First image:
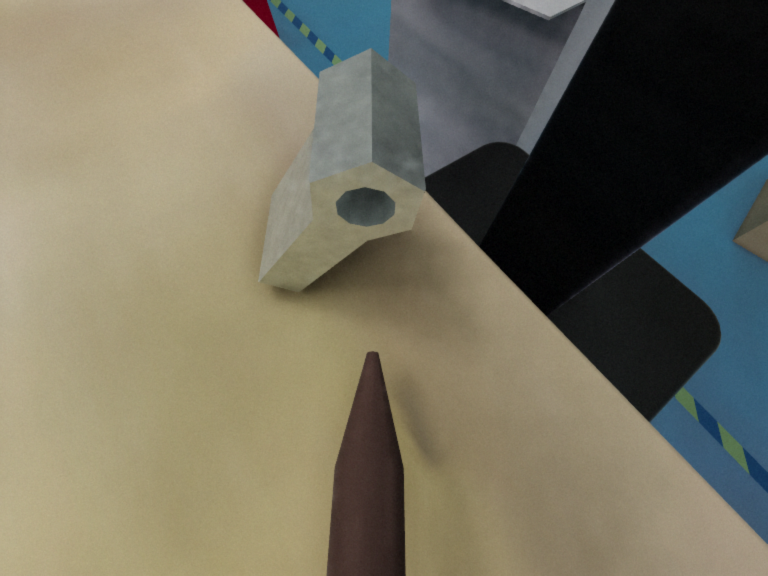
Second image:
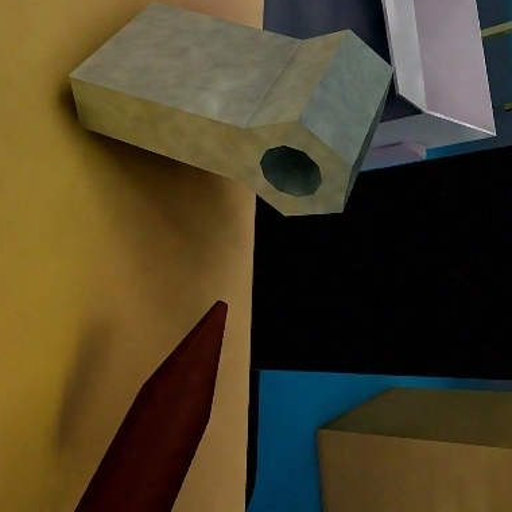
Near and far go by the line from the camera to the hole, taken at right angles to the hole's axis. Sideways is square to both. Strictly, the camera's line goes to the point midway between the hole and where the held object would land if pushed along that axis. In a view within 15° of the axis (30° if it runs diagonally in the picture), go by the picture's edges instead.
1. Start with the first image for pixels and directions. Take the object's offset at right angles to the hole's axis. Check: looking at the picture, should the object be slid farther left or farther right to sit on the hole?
Farther left
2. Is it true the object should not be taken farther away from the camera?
Yes
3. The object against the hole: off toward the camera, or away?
away
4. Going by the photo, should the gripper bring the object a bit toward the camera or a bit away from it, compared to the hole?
A bit toward the camera, 1 mm.
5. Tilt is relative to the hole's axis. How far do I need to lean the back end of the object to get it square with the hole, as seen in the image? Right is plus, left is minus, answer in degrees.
2°
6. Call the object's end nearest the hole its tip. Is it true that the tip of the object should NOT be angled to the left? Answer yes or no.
no
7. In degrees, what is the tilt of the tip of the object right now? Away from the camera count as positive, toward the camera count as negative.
+5°
